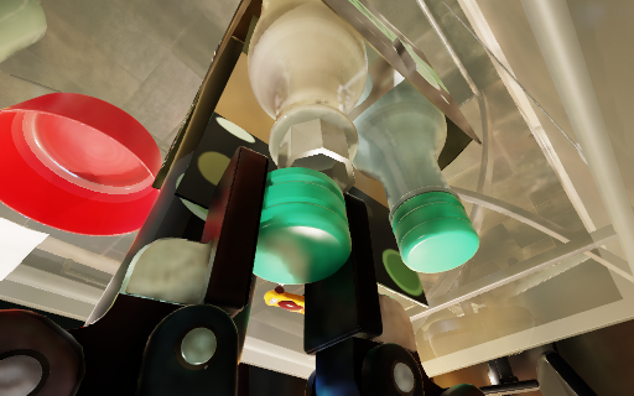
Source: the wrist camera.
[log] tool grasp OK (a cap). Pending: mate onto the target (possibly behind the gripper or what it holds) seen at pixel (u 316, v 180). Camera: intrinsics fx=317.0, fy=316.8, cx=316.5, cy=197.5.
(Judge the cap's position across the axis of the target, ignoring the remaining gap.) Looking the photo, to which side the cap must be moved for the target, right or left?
Right
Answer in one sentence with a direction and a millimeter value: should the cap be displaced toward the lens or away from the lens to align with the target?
It should be displaced 4.8 mm toward the lens.
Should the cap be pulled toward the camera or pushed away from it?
pulled
